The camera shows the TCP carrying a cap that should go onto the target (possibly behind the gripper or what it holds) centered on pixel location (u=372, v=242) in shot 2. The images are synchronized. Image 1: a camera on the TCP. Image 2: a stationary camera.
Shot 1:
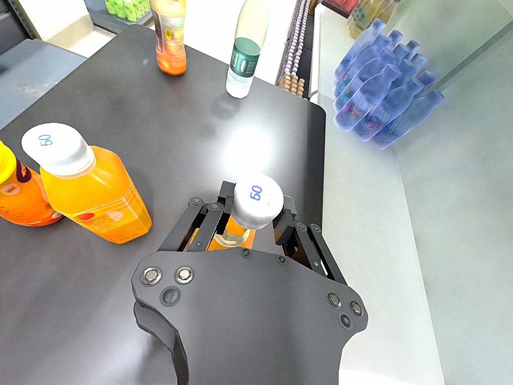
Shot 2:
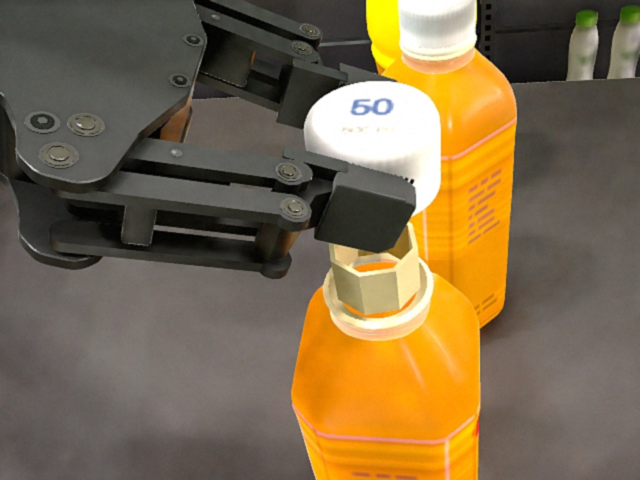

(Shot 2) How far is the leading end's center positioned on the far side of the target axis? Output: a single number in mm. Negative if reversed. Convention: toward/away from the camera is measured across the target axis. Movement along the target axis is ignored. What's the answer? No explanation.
-4.7
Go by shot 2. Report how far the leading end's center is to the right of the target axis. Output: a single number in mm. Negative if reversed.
+2.9
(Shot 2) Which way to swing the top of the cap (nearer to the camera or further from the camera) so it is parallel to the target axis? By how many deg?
Nearer, 1°
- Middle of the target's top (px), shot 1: (236, 221)
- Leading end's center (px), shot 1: (251, 207)
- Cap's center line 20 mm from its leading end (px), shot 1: (260, 195)
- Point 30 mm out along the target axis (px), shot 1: (246, 208)
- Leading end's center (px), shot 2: (375, 182)
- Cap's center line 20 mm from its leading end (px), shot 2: (370, 117)
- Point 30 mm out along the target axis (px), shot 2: (361, 160)
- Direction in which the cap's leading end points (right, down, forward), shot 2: [0.12, 0.71, 0.70]
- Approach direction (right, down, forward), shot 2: [0.14, 0.70, 0.70]
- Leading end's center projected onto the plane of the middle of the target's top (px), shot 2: (383, 252)
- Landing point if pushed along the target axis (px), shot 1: (242, 218)
